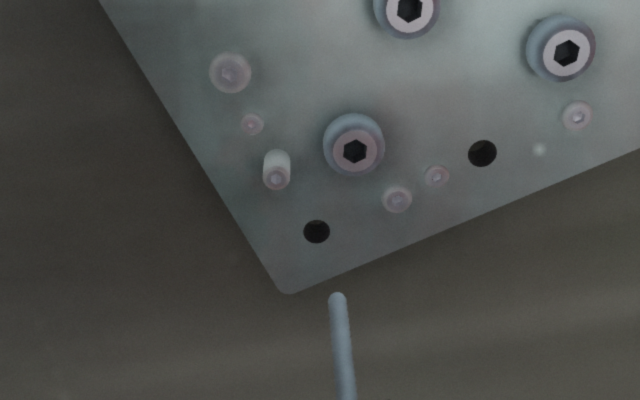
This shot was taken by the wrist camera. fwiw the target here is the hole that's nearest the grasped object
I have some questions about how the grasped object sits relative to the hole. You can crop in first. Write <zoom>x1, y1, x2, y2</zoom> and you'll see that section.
<zoom>190, 120, 470, 400</zoom>
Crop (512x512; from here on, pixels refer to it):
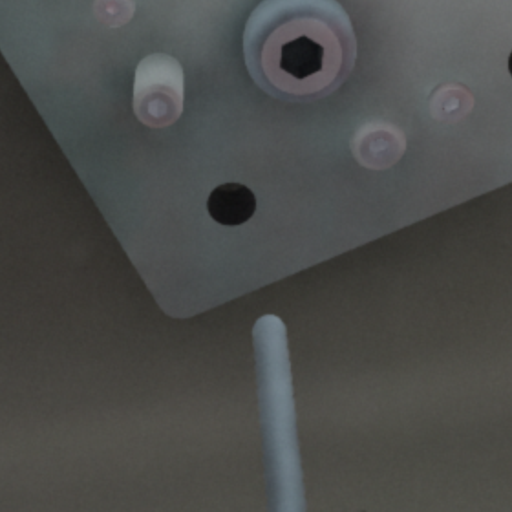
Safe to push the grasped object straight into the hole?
No. Shift the grasped object 3.0 mm left and 2.4 mm farther from the camera. Then push it straight in.
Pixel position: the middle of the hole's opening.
[231, 204]
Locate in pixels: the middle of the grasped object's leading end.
[268, 326]
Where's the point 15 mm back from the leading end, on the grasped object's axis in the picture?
[278, 424]
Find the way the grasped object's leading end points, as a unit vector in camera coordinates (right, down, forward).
[-0.04, -0.46, 0.89]
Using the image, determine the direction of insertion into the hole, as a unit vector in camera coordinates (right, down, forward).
[-0.03, -0.44, 0.90]
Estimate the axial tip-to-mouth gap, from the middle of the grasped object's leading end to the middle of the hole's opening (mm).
30.3
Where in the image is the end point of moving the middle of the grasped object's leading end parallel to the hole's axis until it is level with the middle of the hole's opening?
[255, 185]
